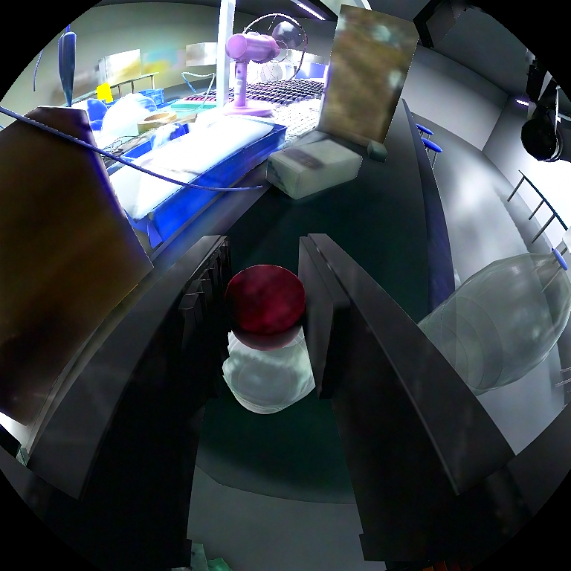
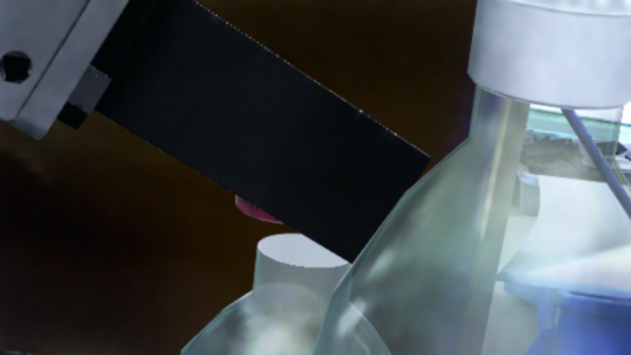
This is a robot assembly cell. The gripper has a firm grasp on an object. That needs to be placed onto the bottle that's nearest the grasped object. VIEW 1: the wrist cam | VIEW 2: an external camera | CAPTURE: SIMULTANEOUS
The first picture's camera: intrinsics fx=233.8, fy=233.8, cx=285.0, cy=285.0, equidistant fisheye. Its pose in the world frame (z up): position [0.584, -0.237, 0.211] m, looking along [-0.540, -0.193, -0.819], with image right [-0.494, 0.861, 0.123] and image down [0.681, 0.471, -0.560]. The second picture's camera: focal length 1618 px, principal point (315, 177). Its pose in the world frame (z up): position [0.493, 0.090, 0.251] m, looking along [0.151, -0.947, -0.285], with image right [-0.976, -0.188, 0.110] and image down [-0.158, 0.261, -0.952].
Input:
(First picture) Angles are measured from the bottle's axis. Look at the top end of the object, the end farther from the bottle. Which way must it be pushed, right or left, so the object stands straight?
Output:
Right

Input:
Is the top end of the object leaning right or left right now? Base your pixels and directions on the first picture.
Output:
Left

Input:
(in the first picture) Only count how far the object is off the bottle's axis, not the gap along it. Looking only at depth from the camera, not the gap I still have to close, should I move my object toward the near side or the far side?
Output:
Toward the far side.

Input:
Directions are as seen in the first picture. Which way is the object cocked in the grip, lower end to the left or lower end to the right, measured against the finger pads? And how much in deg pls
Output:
0°
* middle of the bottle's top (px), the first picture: (280, 320)
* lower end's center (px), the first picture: (265, 317)
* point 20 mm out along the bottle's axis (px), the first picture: (287, 291)
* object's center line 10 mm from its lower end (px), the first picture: (265, 302)
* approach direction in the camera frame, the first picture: [-0.12, 0.56, 0.82]
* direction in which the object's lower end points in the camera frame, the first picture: [-0.05, 0.57, 0.82]
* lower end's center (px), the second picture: (290, 211)
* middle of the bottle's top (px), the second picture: (306, 250)
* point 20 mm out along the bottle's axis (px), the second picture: (316, 164)
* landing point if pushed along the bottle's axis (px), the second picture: (287, 241)
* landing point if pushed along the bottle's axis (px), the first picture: (264, 325)
